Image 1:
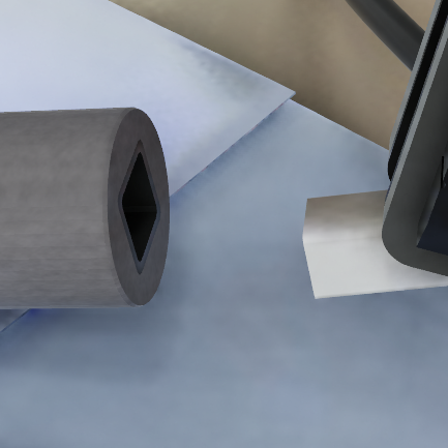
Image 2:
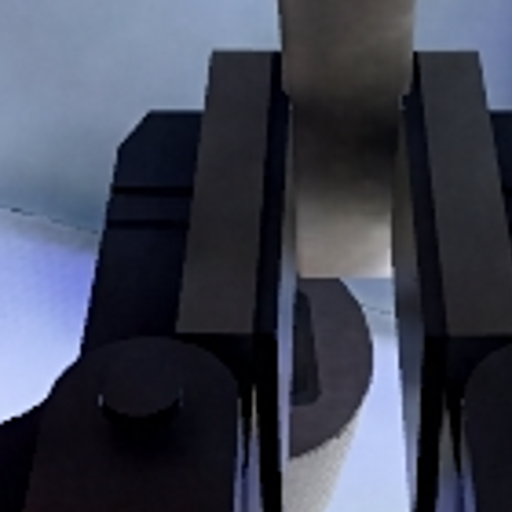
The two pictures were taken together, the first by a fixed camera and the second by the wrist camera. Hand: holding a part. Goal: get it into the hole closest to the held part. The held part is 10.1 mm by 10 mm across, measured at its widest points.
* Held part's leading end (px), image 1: [311, 248]
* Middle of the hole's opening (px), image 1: [139, 206]
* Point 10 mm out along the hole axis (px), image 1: [210, 205]
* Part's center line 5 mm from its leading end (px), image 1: [349, 244]
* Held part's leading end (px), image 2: [346, 231]
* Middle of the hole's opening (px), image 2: [252, 349]
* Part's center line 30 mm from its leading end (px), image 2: [346, 66]
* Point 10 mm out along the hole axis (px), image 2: [259, 312]
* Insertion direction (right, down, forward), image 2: [-0.11, 0.45, 0.89]
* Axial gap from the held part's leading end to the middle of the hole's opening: 25.2 mm
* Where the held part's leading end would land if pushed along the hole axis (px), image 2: [320, 334]
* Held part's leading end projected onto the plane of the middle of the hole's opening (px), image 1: [128, 251]
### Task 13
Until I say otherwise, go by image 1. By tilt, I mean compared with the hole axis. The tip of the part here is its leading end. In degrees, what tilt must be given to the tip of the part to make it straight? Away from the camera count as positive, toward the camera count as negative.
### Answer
+4.9°
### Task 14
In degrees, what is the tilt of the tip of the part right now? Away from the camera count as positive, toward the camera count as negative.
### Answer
-4.9°
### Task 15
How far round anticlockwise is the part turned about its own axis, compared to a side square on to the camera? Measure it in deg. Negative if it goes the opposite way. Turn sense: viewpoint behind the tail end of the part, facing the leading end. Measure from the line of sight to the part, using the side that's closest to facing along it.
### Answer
34.1
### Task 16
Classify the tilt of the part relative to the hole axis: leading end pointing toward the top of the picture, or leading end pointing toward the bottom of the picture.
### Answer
Down
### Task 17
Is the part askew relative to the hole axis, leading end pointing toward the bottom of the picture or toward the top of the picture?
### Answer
Down
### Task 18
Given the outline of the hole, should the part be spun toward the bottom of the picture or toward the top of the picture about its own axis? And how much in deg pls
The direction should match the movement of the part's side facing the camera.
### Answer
Down, 6.1°
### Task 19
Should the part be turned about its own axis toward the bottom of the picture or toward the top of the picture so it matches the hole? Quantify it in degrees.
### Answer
Down, 6.1°
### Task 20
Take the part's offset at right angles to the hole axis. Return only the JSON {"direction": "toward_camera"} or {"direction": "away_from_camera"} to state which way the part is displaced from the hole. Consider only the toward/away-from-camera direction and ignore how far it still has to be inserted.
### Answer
{"direction": "toward_camera"}
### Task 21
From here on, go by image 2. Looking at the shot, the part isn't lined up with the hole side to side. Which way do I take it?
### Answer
Left
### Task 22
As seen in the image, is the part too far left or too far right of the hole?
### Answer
Too far right
